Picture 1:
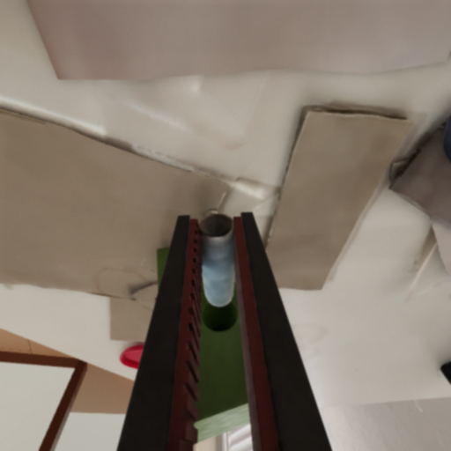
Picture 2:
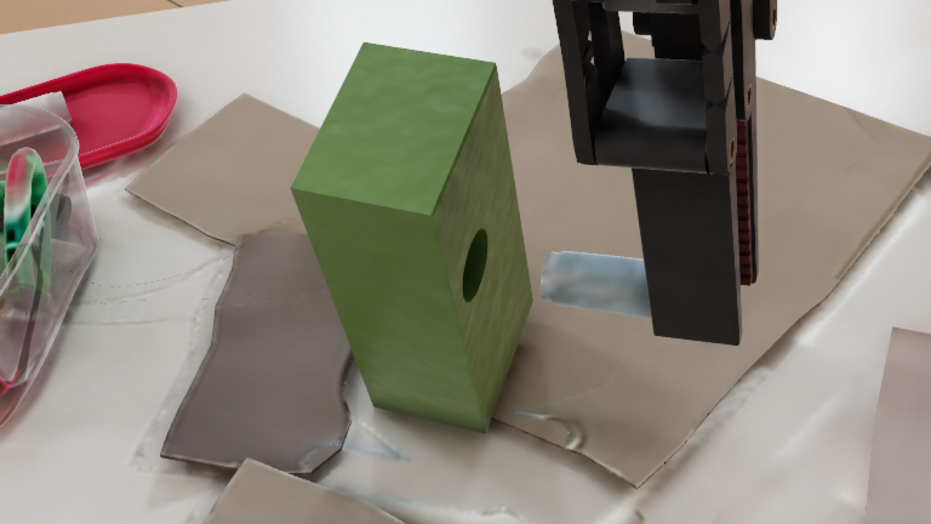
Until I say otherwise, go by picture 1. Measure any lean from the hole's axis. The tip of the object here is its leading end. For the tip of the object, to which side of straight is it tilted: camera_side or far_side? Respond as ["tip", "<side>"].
["tip", "far_side"]

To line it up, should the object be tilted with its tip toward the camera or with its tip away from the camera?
Tilt it 6° with its tip toward the camera.

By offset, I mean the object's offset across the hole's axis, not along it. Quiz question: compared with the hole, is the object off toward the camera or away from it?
Toward it

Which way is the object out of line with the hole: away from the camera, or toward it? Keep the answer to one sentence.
It is out of line toward the camera.

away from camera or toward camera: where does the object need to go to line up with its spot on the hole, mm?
away from camera, 2 mm
